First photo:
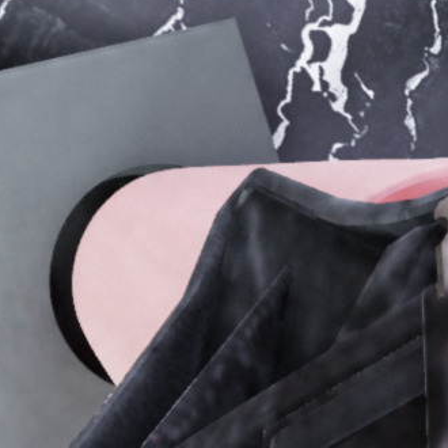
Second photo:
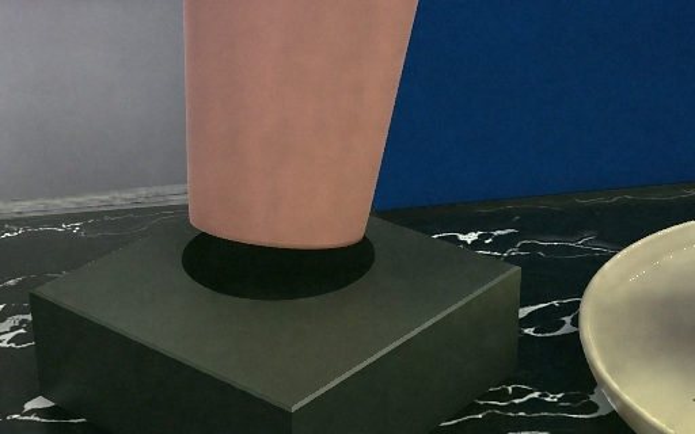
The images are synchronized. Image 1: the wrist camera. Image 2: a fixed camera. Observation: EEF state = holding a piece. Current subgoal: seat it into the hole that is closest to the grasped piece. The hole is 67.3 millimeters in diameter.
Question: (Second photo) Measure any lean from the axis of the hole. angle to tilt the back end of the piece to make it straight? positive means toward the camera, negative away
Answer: +13°
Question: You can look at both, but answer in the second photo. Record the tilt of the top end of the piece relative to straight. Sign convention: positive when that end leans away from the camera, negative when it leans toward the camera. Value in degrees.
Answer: 13°
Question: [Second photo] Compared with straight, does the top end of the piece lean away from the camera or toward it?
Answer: away
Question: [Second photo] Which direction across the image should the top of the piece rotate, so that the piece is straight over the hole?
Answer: Left
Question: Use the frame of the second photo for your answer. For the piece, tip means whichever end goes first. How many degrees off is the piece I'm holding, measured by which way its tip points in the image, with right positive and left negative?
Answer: -8°
